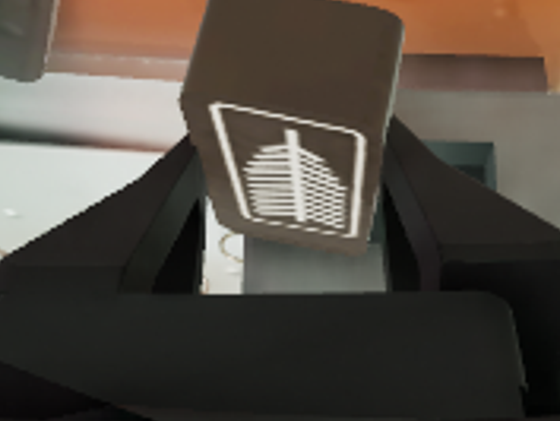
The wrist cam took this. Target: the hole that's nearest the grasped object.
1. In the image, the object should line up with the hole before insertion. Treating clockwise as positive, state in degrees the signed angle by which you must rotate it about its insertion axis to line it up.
-10.9°
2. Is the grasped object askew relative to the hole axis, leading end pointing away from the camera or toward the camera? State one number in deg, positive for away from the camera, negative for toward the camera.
-0.3
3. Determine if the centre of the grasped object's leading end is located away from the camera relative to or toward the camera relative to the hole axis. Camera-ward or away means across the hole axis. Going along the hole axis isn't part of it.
Toward
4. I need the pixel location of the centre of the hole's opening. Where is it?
(415, 190)
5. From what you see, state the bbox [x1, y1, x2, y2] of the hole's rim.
[331, 138, 498, 244]
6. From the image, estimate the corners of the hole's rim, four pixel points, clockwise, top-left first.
(333, 138), (494, 141), (498, 244), (331, 242)
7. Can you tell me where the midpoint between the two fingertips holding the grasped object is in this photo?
(292, 148)
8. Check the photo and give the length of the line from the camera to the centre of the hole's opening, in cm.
25.1 cm
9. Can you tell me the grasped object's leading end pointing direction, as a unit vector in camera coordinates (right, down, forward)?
[0.04, 0.37, 0.93]
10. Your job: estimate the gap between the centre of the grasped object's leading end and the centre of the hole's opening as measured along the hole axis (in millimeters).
1.8 mm
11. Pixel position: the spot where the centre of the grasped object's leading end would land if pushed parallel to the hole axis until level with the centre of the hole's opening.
(302, 203)
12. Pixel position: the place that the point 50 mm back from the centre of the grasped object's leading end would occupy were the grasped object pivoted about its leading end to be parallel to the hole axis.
(297, 113)
